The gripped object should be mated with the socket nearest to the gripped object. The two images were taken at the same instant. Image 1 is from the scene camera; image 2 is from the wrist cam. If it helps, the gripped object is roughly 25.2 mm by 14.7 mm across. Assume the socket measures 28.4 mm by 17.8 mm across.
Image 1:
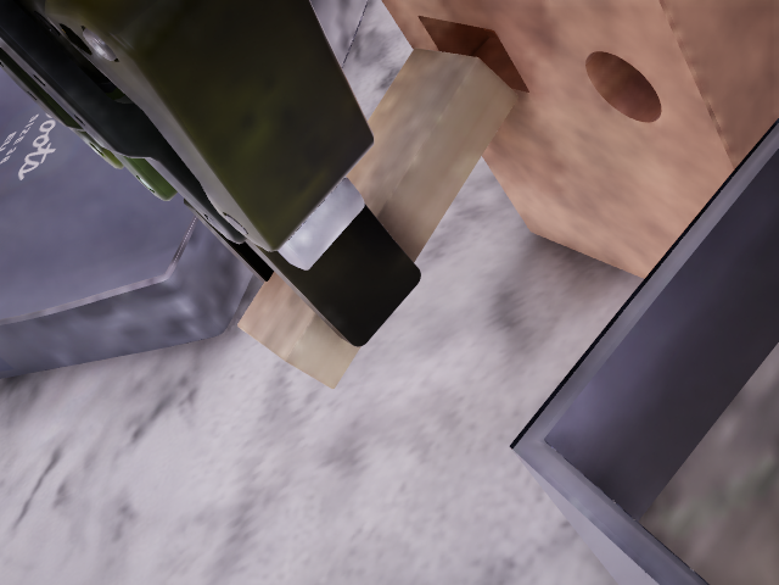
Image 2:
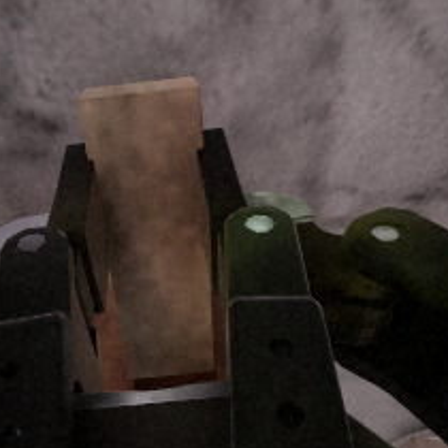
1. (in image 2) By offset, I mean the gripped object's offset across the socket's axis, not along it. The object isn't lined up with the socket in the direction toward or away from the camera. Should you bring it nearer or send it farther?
Nearer

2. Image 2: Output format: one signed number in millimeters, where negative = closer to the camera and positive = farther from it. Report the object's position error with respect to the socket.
1.7

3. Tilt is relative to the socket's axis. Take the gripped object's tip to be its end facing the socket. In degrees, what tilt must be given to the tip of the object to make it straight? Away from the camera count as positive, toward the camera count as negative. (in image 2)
+13°

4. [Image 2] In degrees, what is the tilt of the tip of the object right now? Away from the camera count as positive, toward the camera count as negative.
-13°

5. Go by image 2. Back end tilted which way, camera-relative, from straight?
Away from the camera.

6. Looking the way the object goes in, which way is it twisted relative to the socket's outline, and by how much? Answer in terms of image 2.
Counterclockwise, 4°

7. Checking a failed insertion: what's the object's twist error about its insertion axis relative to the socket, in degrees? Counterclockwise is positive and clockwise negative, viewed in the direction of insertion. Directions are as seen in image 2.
4°
